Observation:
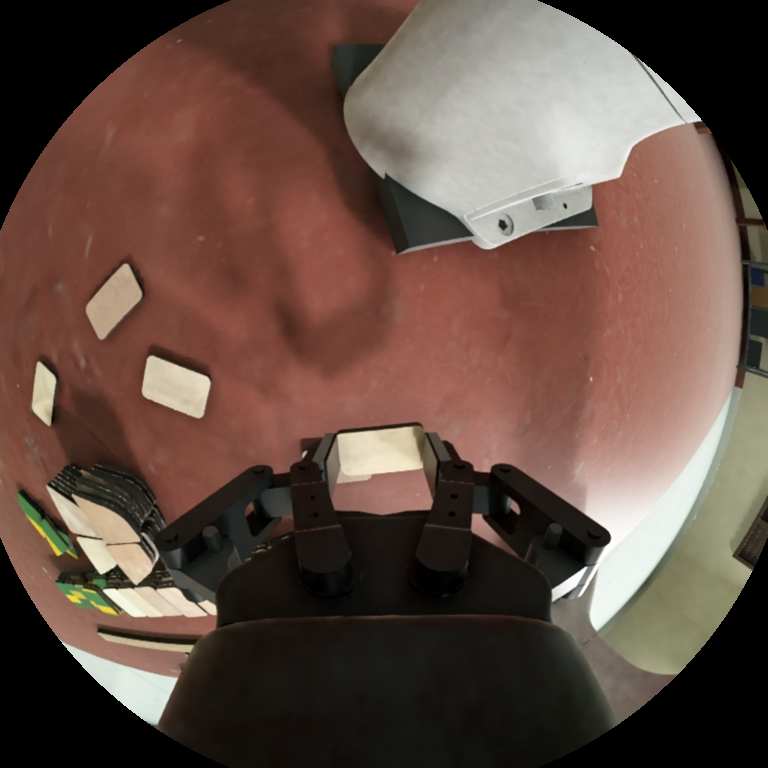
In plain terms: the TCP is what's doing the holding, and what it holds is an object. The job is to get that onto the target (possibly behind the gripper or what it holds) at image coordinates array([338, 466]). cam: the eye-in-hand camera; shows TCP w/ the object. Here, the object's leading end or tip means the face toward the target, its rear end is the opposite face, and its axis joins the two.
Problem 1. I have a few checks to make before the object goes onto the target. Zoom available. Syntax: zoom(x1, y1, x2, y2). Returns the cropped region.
zoom(250, 330, 480, 560)
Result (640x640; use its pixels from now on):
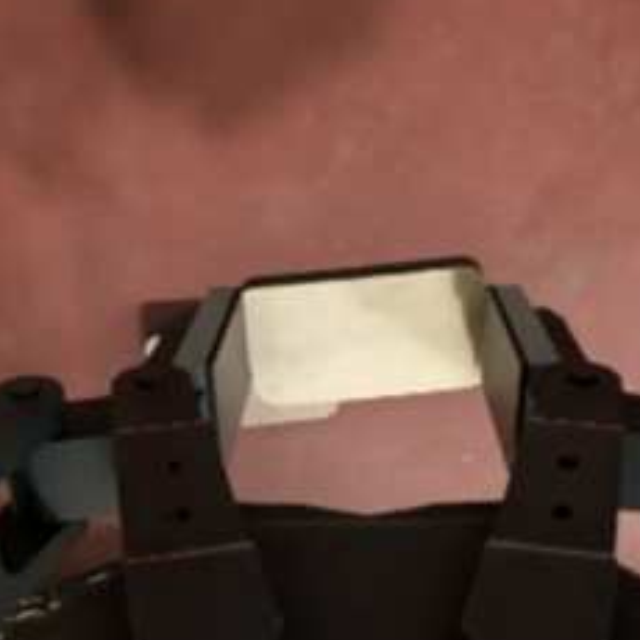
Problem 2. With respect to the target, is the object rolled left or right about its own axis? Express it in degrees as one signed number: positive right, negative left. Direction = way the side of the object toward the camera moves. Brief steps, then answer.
Across its leading end, its midline runs from (248, 337) to (484, 314)
Matched to the target, that would run from (246, 322) to (483, 329)
So it's rolled about 9° left
=> -9
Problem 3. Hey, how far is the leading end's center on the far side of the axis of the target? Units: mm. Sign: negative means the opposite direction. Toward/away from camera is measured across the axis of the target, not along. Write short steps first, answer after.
Leading end at (365, 327), target at (245, 379)
Gap along the axis ≈ 33.5 mm
Pushed straight on, it lands at (327, 263)
Its miss has a component of 77.3 px closer to the camera
Scale that way ≈ 3.61 px/mm
Offset = 77.3 / 3.61 = 21.4 mm
=> -21.4
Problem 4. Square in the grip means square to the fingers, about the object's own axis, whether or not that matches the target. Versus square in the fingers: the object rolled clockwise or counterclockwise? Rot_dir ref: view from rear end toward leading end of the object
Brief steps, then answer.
Across its leading end, its midline runs from (248, 337) to (484, 314)
Square in the fingers, that would run from (247, 326) to (484, 325)
So it's rolled about 6° counterclockwise
=> Counterclockwise
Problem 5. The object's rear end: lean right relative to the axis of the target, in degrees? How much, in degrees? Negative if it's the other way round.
-17
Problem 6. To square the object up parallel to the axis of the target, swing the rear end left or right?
Right
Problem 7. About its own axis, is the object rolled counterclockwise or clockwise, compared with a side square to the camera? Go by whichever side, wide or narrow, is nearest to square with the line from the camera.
Counterclockwise
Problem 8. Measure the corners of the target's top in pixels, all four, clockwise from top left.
(142, 335), (340, 318), (339, 416), (154, 435)
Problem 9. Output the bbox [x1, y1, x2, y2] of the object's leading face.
[235, 252, 486, 391]
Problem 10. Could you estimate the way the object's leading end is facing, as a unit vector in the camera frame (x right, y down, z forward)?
[-0.01, -0.37, 0.93]
